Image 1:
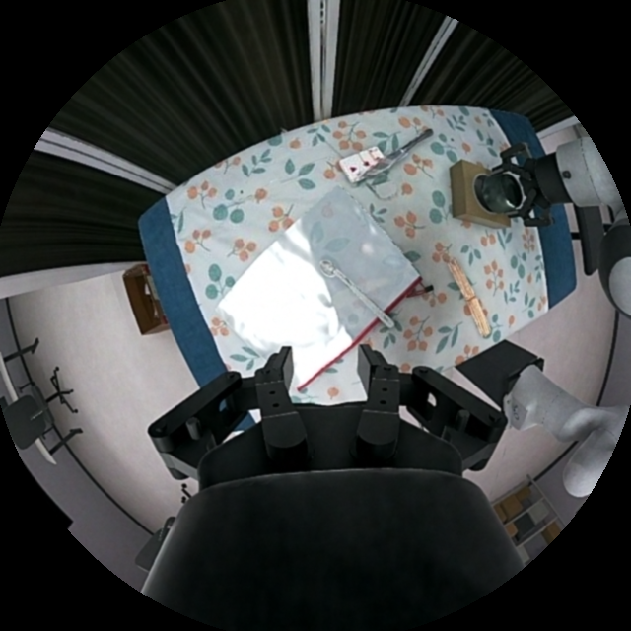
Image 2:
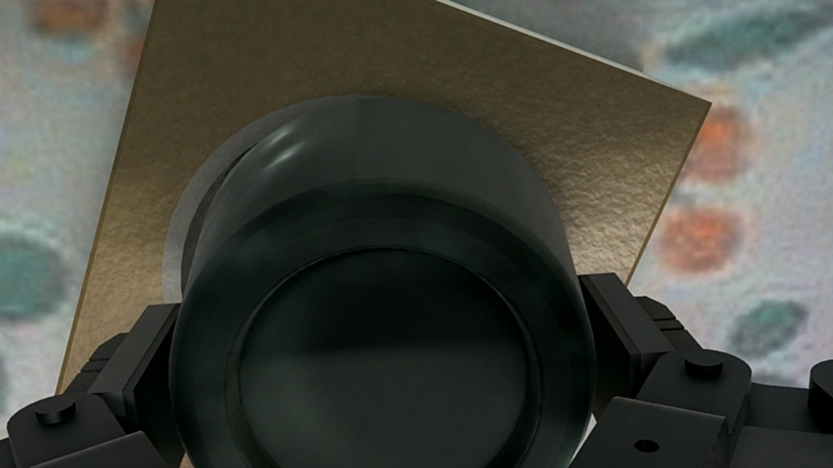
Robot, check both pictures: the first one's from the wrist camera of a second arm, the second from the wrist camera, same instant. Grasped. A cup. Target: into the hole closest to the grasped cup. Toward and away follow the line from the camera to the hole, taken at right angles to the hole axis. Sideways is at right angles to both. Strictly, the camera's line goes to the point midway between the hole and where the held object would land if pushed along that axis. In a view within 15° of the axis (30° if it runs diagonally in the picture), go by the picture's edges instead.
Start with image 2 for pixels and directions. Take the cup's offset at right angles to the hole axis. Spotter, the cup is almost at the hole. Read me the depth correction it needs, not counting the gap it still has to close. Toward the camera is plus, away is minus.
-6.2 mm
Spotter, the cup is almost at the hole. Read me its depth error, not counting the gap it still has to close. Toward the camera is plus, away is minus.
+6.2 mm
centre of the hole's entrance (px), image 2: [358, 290]
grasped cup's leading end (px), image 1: [495, 194]
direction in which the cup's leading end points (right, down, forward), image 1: [-0.01, -0.23, 0.97]
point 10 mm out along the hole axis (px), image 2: [356, 307]
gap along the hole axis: 1.18 cm
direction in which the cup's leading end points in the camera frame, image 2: [-0.04, -0.28, 0.96]
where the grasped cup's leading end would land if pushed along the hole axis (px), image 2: [385, 266]
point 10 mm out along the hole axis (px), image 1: [492, 192]
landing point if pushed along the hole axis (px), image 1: [491, 196]
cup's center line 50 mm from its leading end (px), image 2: [384, 397]
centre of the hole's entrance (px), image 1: [488, 193]
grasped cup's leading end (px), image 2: [384, 285]
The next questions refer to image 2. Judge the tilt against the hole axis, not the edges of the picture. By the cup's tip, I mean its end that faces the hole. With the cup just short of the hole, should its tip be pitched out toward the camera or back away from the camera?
Out toward the camera
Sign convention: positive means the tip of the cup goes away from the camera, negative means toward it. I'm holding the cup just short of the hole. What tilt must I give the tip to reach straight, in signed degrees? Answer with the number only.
-2
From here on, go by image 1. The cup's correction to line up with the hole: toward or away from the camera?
Toward
